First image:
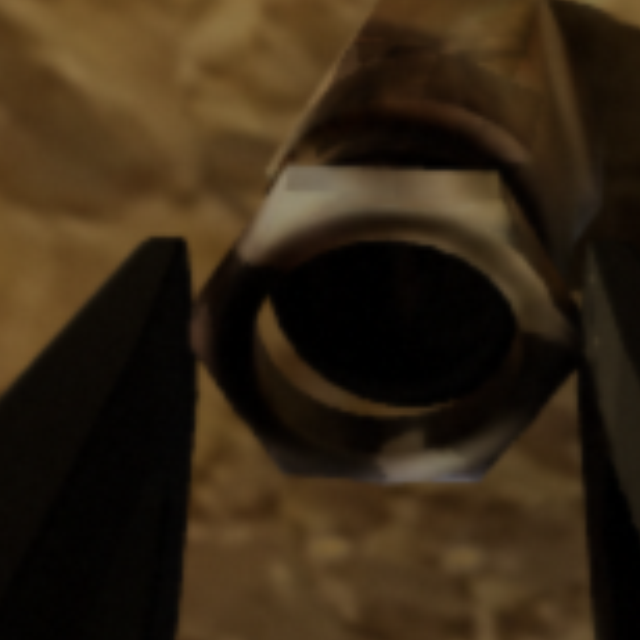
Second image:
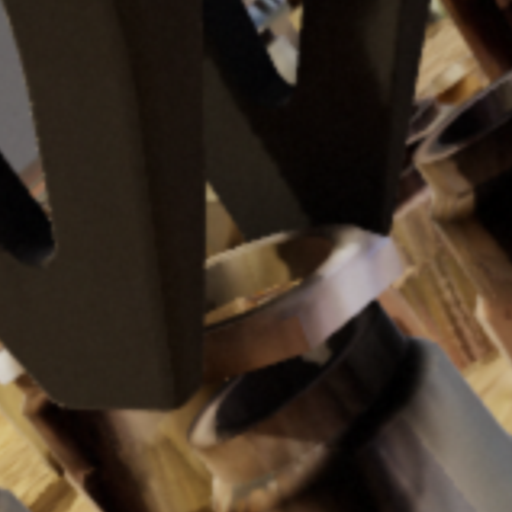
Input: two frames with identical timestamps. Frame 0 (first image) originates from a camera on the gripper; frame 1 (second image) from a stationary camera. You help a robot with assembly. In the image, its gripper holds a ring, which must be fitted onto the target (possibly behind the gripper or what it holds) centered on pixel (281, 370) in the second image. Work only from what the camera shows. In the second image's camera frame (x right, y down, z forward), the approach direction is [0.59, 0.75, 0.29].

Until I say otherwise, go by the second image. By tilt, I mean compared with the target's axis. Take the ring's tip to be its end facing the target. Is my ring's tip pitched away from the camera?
Yes.
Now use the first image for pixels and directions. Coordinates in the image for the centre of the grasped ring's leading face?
(387, 315)
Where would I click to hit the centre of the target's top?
(401, 281)
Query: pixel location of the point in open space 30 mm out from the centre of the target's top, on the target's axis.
(329, 501)
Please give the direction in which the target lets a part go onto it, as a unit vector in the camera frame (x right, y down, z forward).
[0.15, -0.22, 0.96]
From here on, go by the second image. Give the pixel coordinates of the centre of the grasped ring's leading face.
(247, 325)
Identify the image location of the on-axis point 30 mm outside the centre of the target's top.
(73, 96)
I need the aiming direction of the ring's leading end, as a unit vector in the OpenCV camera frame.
[0.37, 0.86, 0.36]
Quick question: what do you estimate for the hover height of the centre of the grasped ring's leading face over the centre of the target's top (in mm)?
5
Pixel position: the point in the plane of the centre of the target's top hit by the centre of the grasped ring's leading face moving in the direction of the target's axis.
(282, 371)
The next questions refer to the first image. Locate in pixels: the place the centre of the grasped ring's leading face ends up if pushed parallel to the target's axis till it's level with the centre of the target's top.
(397, 284)
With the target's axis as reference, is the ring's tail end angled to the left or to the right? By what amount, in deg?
10.9° right
